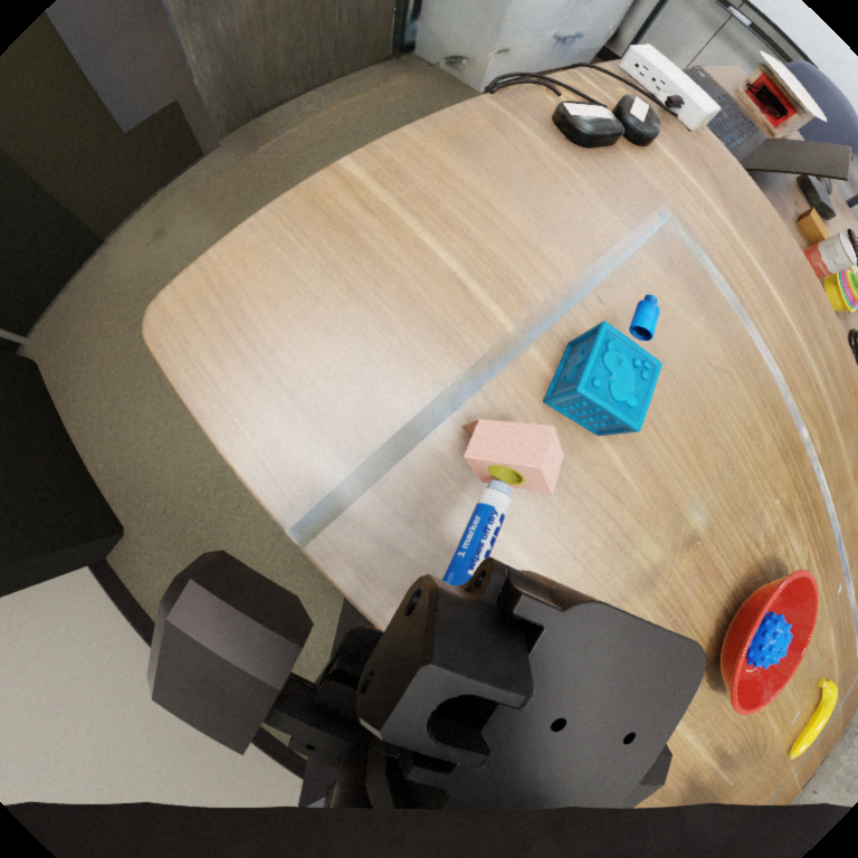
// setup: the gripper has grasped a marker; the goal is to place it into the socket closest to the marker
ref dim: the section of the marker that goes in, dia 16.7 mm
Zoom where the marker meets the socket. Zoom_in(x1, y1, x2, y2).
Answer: zoom_in(430, 440, 590, 600)
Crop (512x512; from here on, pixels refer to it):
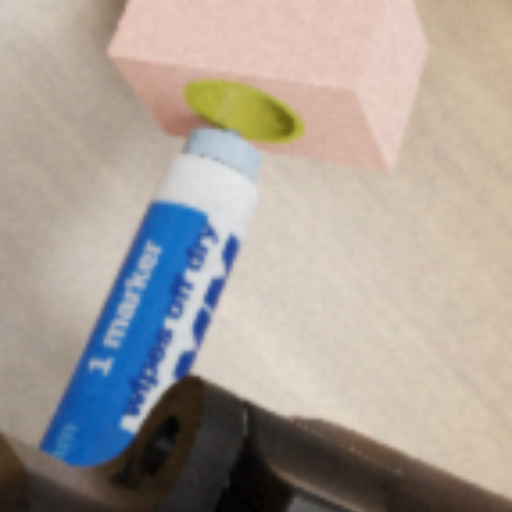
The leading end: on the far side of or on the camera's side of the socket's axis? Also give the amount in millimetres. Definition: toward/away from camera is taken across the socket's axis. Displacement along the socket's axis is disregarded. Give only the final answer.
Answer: 2 mm to the far side
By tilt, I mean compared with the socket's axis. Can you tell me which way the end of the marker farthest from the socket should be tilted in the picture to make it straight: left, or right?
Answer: Right
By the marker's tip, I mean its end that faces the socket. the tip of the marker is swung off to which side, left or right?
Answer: right
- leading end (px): x=233, y=129
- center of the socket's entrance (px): x=243, y=112
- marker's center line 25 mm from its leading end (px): x=178, y=261
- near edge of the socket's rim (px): x=251, y=91
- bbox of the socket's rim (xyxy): [192, 84, 295, 138]
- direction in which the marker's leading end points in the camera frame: [0.42, -0.80, 0.43]
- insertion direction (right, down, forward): [0.39, -0.82, 0.43]
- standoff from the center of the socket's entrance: 3 mm
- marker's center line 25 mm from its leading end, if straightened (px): x=182, y=264
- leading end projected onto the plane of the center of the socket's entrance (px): x=238, y=115
